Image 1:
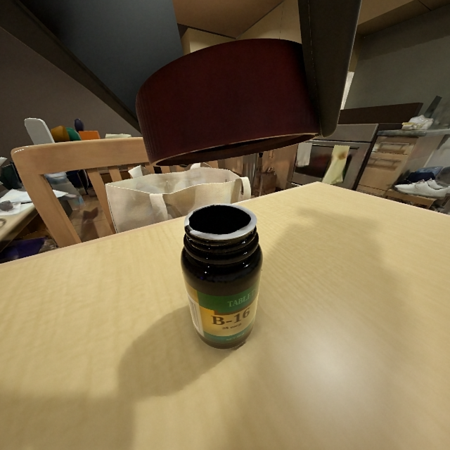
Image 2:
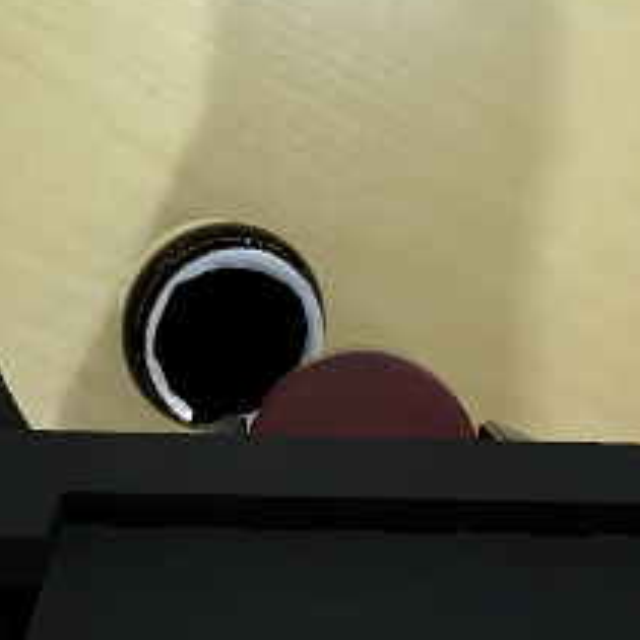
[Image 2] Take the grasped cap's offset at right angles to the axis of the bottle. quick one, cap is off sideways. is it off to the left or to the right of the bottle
to the right
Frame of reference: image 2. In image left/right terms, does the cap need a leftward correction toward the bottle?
Yes
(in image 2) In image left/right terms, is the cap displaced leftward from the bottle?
No
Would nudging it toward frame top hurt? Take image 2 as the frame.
No
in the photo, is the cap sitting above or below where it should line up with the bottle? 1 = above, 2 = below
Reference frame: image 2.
2
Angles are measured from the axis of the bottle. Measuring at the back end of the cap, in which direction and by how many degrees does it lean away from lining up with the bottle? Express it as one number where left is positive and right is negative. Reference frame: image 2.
+13°
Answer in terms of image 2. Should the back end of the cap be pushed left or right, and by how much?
Right, 13°
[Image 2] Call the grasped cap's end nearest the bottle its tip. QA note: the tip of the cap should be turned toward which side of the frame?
Left
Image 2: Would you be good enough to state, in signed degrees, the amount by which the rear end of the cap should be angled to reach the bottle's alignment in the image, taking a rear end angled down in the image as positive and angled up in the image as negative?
+5°
